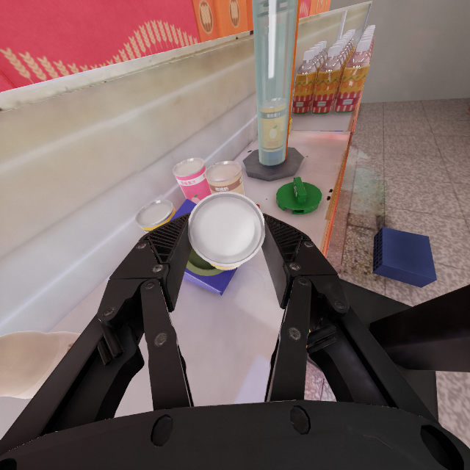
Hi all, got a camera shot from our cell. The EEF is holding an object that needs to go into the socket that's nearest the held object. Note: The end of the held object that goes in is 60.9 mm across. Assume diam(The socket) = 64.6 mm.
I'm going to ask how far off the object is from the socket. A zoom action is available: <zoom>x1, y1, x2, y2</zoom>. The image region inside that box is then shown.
<zoom>140, 190, 290, 340</zoom>
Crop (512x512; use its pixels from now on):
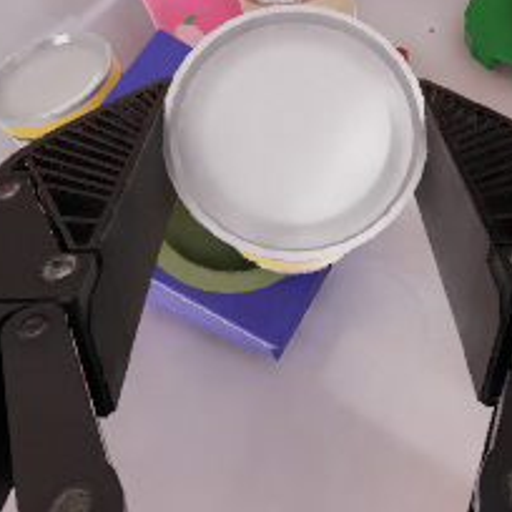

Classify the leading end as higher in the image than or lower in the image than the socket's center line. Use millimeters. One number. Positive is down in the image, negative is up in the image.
2.5

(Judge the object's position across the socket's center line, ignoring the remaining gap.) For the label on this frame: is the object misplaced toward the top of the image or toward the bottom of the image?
Bottom

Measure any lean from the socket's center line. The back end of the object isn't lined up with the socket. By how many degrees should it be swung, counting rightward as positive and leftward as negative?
+9.3°

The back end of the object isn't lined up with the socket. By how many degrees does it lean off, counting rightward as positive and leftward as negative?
-9.3°

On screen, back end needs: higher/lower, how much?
Higher, 3.2°

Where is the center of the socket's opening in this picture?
(233, 189)

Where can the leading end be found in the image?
(295, 195)

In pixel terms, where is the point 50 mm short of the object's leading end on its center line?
(295, 166)

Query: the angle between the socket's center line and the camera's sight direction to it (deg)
13.9°

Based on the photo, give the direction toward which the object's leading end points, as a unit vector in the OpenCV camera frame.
[-0.05, 0.25, 0.97]

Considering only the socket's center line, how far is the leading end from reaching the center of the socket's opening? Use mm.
Hard to tell when looking along the axis: roughly 3 to 26 mm. A look from the side would settle it.

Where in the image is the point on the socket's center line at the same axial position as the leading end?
(234, 185)

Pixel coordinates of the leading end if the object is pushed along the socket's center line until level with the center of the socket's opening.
(292, 198)

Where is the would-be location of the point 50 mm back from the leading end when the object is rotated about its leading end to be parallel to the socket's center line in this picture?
(321, 159)
